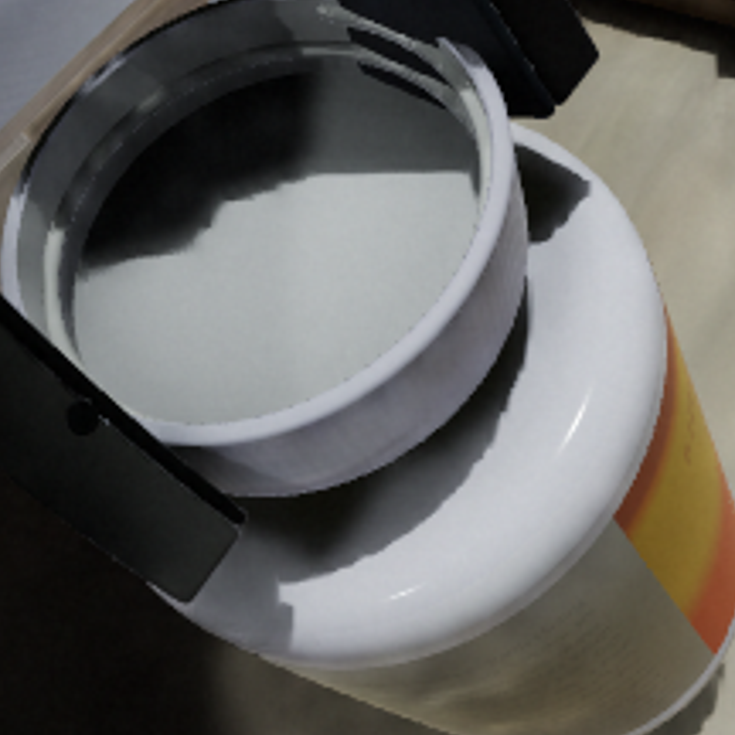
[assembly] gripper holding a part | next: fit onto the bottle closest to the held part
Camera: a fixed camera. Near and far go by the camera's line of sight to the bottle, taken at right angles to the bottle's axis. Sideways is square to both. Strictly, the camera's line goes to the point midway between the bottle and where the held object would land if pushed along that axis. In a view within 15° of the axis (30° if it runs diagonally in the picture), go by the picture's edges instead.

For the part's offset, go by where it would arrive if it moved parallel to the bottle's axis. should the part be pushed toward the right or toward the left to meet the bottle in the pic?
toward the left

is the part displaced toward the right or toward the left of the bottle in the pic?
toward the right

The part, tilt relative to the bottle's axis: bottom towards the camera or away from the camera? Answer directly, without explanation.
away

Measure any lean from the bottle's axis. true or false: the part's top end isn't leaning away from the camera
true

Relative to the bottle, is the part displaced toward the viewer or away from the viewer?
Away from the viewer

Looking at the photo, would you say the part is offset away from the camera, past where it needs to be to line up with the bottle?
Yes
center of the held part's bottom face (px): [286, 262]
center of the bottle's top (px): [327, 325]
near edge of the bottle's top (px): [514, 535]
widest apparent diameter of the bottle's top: 589 px
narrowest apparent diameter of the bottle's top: 464 px
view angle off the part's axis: 38°
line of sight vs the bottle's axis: 42°

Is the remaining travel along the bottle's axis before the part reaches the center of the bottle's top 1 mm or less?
no
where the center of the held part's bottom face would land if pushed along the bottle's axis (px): [328, 313]
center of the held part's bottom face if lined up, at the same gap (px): [284, 274]
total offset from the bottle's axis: 1.2 mm
